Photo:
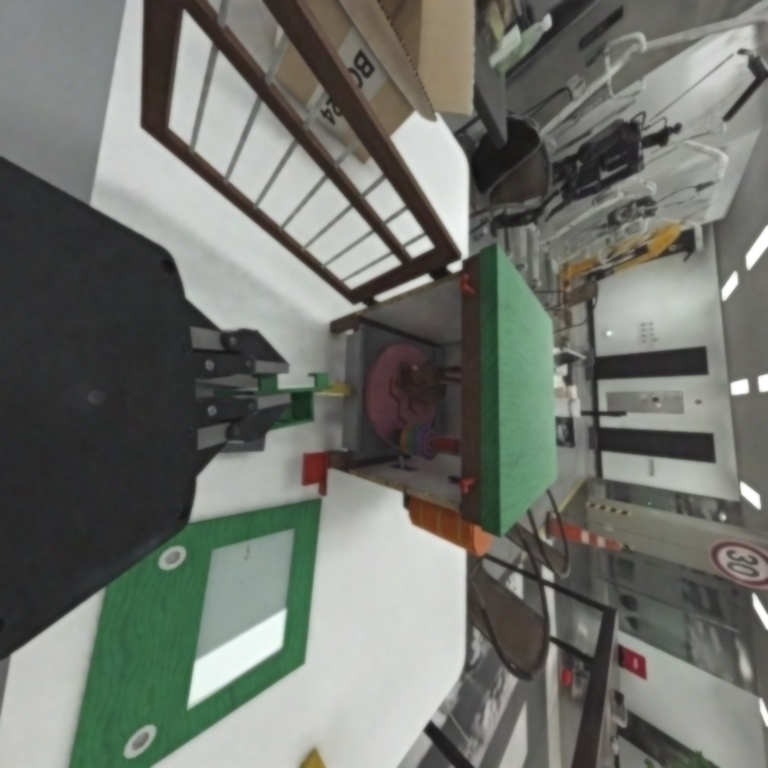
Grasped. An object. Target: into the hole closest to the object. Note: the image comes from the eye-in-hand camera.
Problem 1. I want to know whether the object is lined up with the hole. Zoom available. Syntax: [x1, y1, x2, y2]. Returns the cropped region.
[20, 200, 350, 530]
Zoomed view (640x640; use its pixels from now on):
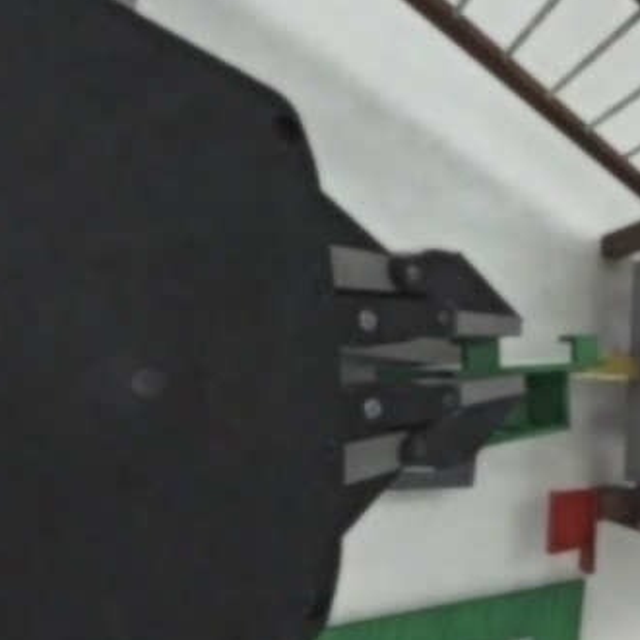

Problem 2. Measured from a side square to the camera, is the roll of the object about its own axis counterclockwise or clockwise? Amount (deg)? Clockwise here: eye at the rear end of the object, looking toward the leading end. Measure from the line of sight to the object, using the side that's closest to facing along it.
Counterclockwise, 11 degrees

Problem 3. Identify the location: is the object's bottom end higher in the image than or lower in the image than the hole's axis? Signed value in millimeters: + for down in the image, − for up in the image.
+1

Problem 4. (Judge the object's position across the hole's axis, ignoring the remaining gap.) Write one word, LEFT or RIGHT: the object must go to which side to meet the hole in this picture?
LEFT

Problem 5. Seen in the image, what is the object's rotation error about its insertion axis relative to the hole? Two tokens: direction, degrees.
anticlockwise 11

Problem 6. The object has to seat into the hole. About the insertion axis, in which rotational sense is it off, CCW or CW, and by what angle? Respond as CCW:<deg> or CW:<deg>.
CCW:11

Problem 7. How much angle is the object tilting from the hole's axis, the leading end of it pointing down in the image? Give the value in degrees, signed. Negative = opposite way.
-1

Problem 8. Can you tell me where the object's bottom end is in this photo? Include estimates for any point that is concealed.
[461, 400]

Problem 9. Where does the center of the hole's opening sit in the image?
[361, 398]

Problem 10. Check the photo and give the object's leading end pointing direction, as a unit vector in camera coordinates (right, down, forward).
[-0.83, 0.01, 0.55]

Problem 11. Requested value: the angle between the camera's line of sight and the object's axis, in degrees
30 degrees

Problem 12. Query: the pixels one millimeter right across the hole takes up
2.9

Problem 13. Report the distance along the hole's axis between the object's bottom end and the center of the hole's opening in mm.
Can't tell exactly from nearly end-on: about 19 to 45 mm. A side view would help.

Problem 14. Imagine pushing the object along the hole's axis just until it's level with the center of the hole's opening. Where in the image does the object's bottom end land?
[440, 399]

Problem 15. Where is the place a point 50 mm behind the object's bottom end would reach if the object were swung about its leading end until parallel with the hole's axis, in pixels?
[512, 403]
